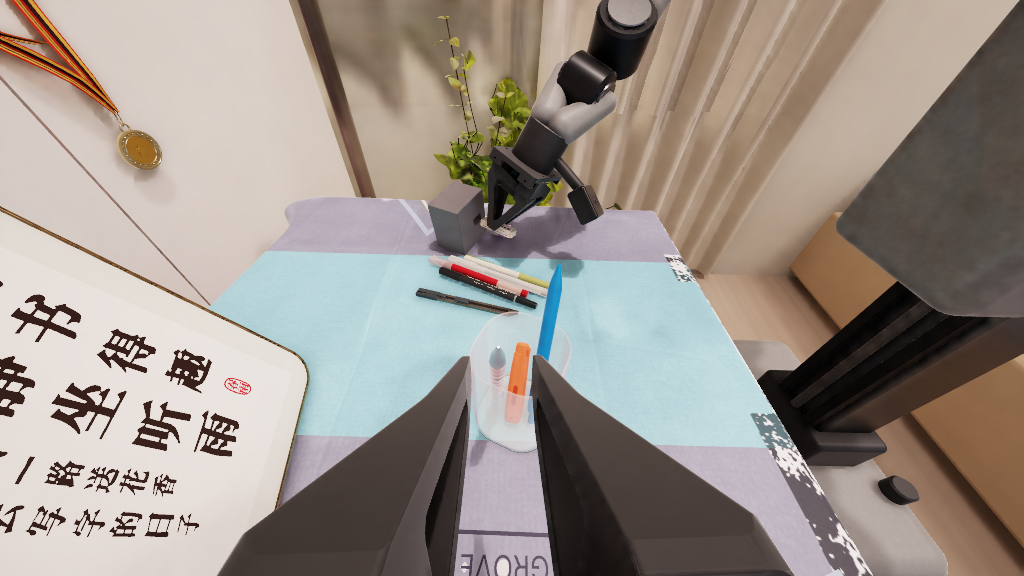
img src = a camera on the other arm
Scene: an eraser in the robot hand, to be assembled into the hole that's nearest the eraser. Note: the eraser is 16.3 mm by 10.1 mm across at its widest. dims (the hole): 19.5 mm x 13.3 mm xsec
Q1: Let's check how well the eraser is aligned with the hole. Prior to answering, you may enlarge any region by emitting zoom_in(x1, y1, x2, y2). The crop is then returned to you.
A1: zoom_in(450, 180, 550, 280)
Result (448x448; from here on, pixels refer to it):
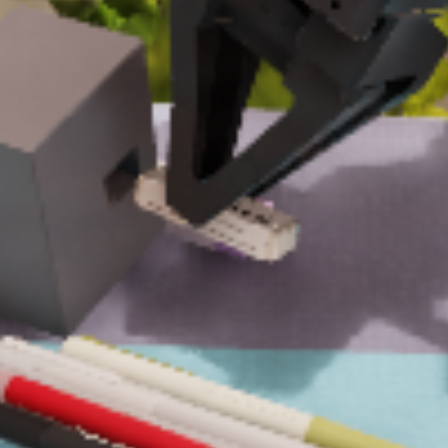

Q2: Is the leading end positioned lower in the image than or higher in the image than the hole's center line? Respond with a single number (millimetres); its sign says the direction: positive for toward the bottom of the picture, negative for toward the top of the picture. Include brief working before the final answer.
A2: Leading end at x=149, y=182, hole at x=122, y=178
Gap along the axis ≈ 9.9 mm
Pushed straight in, it lands at x=122, y=174
Its miss has a component of 4.6 px toward the top of the picture
Scale that way ≈ 3.16 px/mm
Offset = 4.6 / 3.16 = 1.5 mm
So: -1.5

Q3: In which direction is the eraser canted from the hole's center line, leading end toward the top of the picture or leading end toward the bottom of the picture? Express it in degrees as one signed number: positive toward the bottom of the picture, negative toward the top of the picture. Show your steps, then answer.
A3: Leading end at x=149, y=182
50 mm back along its center line: x=284, y=241
If it were straight, that would be at x=288, y=226
The difference has a component of 15.2 px toward the bottom of the picture
At about 3.29 px/mm, that's 15.2 / 3.29 = 4.6 mm
Its rear end leans asin(4.6 / 50) = 5° that way, so its leading end points toward the top of the picture
So: -5
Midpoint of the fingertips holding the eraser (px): x=195, y=211
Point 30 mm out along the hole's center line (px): x=203, y=204
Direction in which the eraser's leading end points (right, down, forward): [-0.86, -0.42, 0.29]
